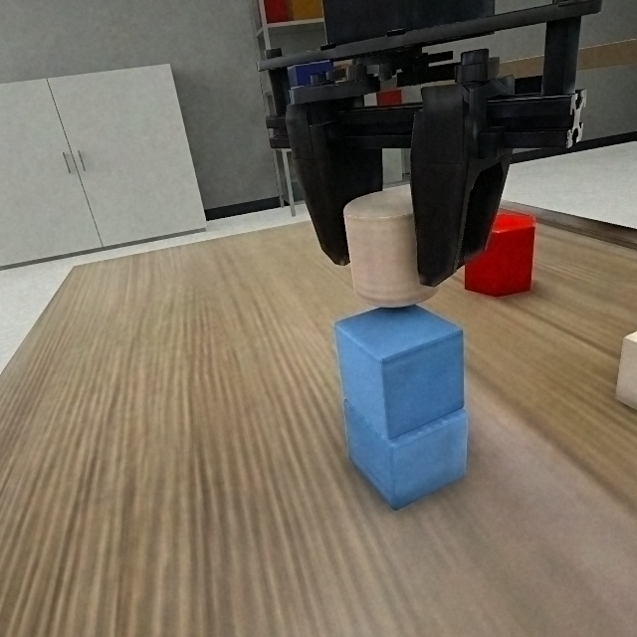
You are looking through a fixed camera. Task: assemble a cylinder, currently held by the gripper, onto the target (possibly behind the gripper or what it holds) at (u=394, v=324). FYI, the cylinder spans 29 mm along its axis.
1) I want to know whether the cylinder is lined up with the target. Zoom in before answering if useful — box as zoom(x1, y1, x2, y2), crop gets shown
zoom(280, 170, 530, 420)
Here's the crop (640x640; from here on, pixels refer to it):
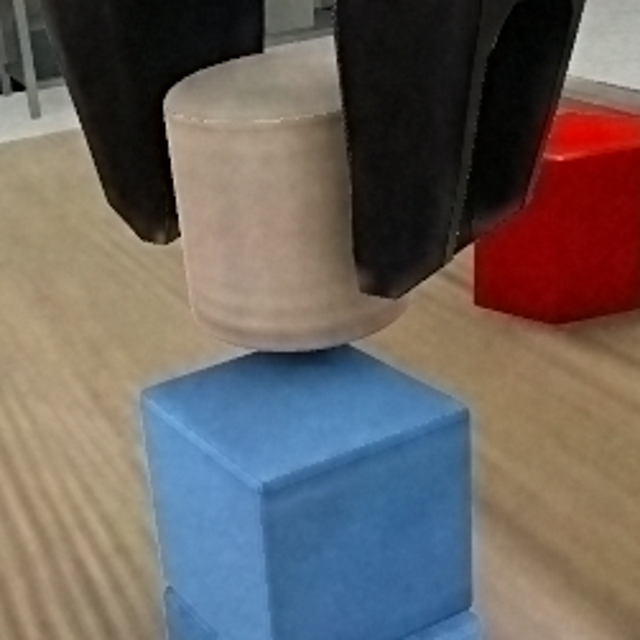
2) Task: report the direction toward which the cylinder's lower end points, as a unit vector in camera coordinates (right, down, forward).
[0.16, 0.86, 0.48]
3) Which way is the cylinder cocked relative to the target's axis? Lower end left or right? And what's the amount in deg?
Right, 1°
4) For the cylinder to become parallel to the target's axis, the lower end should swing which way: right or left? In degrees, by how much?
Left, 1°
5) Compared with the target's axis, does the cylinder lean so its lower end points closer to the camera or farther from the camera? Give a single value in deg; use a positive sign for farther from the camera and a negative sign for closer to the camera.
4
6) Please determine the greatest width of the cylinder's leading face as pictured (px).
223 px
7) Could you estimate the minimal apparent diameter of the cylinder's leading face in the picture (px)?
98 px
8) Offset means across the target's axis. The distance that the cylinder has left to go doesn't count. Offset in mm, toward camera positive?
-19.6 mm
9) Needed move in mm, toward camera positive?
19.6 mm
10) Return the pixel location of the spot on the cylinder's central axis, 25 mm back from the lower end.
(285, 116)
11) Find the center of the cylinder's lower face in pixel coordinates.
(301, 300)
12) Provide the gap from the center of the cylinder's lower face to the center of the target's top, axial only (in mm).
3.9 mm
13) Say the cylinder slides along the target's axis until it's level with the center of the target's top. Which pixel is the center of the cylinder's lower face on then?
(303, 328)
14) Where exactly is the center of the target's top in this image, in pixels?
(294, 394)
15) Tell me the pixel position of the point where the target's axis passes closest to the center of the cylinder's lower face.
(292, 364)
